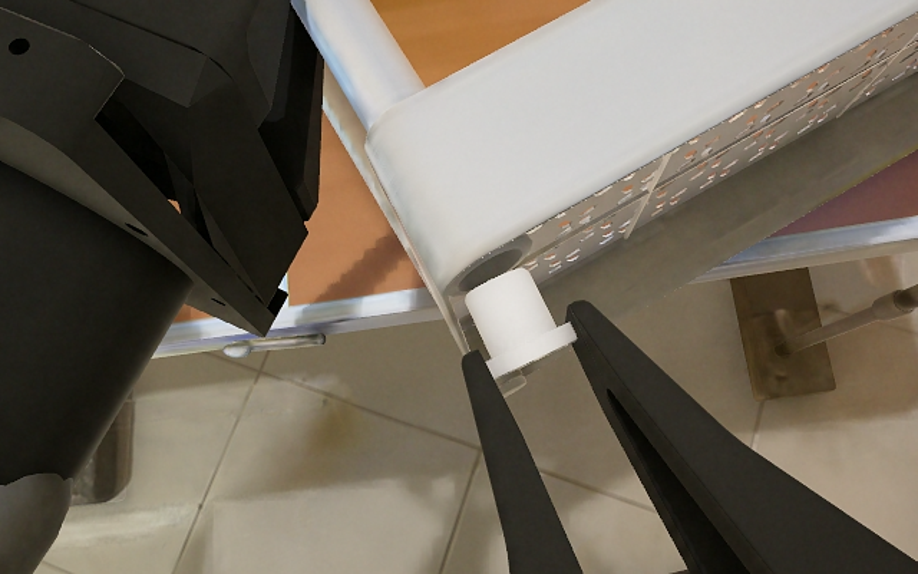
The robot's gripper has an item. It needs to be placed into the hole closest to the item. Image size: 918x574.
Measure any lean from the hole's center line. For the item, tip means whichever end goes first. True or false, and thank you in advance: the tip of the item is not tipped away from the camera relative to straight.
True
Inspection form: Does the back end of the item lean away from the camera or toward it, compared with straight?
The back end leans 7° away from the camera.
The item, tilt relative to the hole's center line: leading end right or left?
right
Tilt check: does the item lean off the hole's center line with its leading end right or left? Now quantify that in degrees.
right, 5°
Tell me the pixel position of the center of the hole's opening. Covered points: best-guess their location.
(490, 270)
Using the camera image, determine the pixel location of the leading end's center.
(494, 282)
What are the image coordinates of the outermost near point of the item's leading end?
(491, 278)
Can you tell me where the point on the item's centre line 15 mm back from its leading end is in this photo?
(530, 356)
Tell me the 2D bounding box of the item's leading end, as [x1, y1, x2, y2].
[462, 266, 526, 298]
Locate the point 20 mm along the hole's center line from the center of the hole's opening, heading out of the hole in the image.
(546, 363)
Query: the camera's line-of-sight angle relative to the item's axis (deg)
83°
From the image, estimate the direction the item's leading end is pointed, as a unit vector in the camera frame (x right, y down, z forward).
[-0.43, -0.89, 0.14]
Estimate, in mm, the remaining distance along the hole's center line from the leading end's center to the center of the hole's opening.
2.6 mm
